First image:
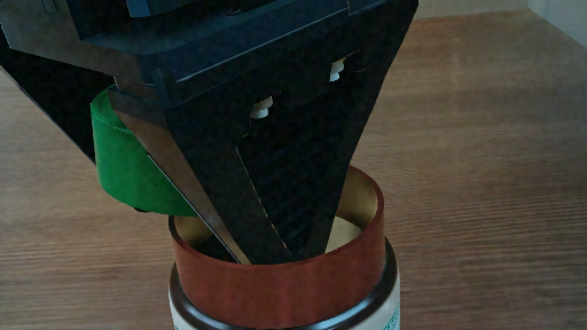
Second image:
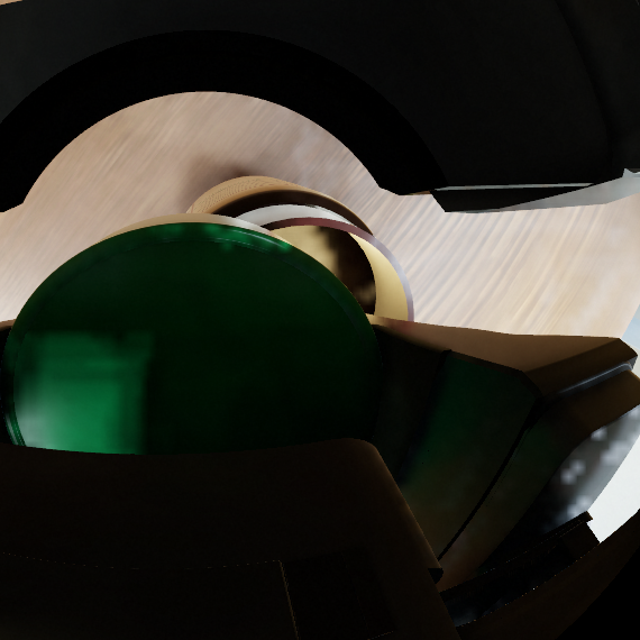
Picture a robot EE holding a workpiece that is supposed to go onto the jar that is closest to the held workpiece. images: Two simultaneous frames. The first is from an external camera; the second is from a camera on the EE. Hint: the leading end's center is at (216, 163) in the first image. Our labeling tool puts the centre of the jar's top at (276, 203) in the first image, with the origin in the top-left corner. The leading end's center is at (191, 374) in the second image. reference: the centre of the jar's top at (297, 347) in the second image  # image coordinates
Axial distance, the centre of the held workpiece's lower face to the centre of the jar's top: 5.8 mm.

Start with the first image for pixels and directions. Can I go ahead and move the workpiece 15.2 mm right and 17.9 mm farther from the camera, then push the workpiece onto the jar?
No. That move goes the wrong way. Swing the workpiece's tail end 5.8° left and 3.1° closer to the camera, pivoting on its leading end. Move the workpiece 15.2 mm right and 17.9 mm closer to the camera. Then push it straight on.
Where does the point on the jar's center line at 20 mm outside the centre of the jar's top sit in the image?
(268, 137)
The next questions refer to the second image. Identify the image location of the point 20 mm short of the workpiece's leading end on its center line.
(190, 425)
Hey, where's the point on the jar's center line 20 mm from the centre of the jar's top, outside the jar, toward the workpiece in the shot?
(320, 398)
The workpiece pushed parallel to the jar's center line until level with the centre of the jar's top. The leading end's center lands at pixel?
(192, 360)
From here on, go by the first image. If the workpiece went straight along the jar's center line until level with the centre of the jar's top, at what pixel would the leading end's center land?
(219, 180)
